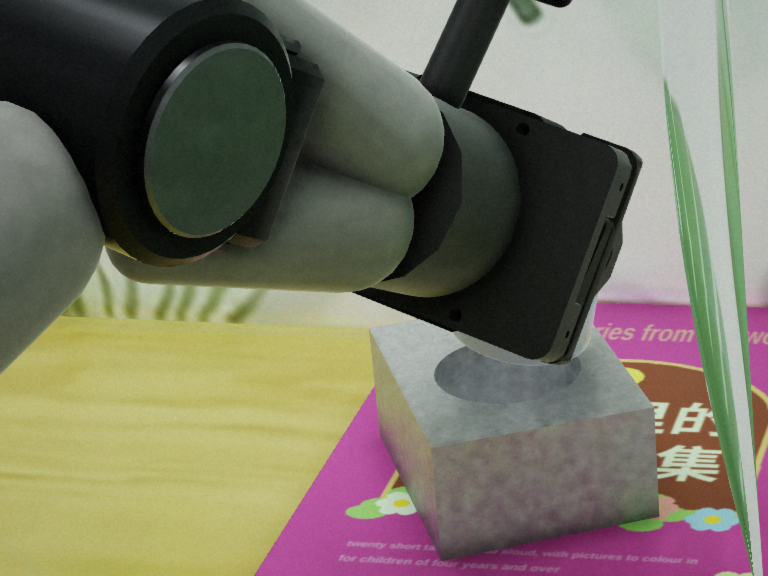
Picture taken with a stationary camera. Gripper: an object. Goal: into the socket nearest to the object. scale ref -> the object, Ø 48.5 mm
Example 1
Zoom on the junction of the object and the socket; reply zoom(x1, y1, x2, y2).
zoom(400, 210, 680, 490)
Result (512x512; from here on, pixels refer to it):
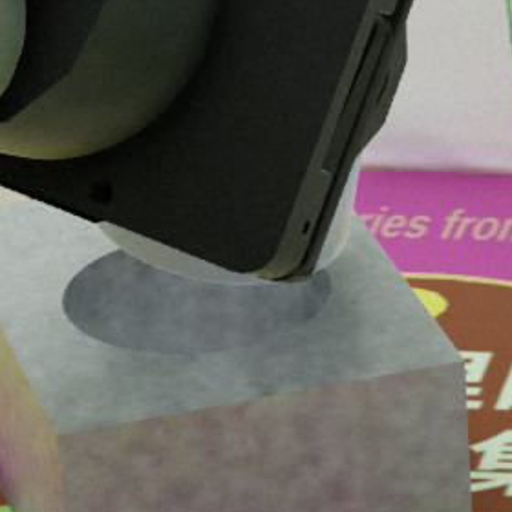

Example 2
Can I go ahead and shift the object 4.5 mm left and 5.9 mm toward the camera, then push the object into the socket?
No. Swing the object's tail end 12° left and 5° away from the camera, pivoting on its leading end. Then make that move, and guide it straight in.

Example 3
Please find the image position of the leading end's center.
[215, 218]

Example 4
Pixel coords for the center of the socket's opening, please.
[196, 291]

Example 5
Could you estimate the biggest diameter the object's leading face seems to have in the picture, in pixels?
264 px

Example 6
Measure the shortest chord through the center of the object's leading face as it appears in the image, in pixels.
129 px

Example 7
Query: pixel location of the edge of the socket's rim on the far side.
[192, 233]

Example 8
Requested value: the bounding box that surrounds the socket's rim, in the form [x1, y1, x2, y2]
[62, 233, 330, 354]

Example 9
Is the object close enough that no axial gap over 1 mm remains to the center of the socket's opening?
No

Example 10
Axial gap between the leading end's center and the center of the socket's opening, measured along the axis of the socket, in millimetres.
11.7 mm

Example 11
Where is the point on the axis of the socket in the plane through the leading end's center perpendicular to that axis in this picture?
[192, 234]

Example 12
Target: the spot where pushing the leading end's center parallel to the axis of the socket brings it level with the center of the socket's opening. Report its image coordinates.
[219, 276]
